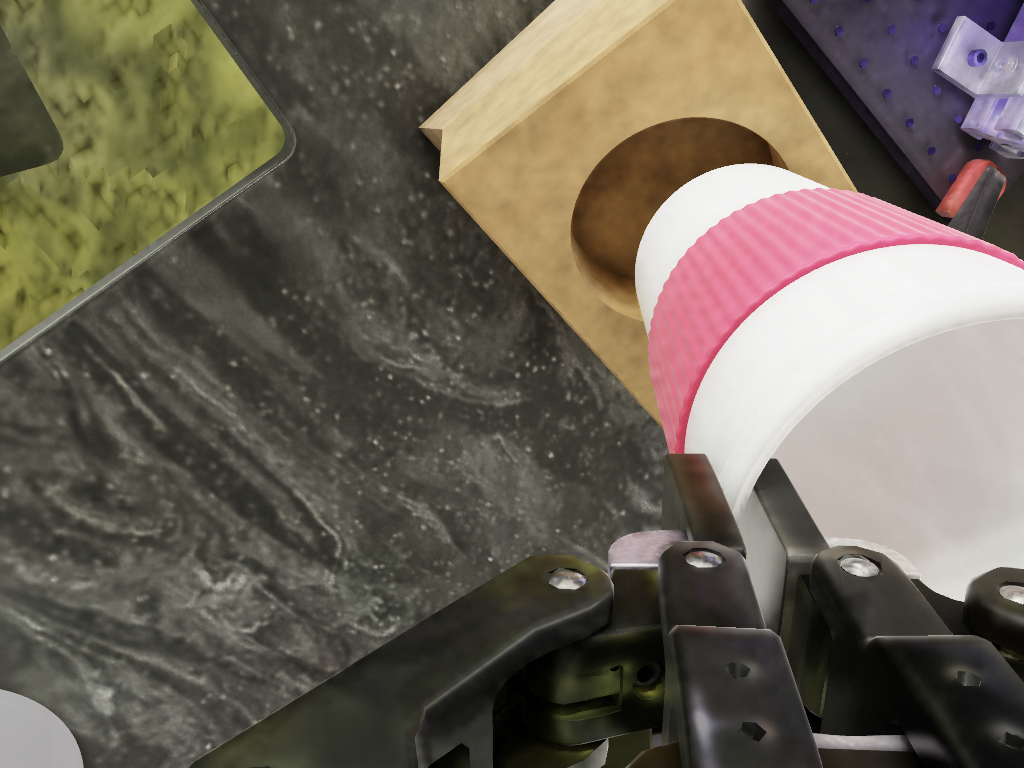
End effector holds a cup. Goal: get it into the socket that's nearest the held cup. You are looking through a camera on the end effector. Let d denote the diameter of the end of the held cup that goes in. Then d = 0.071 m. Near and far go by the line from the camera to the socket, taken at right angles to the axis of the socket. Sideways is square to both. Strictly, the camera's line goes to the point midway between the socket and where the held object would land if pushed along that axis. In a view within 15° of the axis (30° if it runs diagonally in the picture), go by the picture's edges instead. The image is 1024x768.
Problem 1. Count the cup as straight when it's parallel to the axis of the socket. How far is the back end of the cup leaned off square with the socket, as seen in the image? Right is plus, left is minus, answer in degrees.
5°
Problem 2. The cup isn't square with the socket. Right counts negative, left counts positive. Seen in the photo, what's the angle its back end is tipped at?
-5°
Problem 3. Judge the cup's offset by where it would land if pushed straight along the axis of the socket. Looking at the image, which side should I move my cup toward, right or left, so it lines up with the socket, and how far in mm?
Left, 10.4 mm
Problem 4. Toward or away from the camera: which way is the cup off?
Away from the camera
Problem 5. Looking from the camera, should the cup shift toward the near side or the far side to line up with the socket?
Near side
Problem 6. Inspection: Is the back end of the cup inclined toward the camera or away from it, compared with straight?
The back end is inclined 10° toward the camera.
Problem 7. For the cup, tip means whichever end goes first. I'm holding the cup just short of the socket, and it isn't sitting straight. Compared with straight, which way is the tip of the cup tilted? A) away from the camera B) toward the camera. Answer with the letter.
A
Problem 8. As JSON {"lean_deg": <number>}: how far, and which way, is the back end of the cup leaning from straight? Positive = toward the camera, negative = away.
{"lean_deg": 10}
